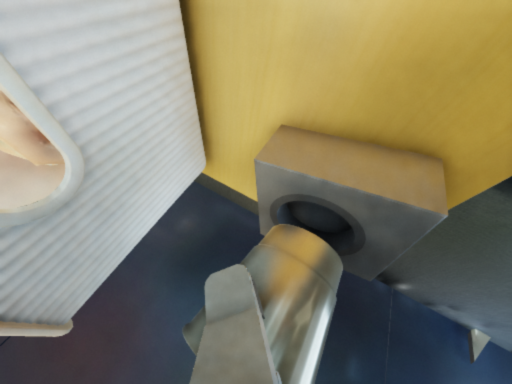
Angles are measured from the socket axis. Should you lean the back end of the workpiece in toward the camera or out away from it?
toward
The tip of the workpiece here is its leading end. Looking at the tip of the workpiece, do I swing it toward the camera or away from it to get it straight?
Away
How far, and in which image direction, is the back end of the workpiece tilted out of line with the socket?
6° to the left
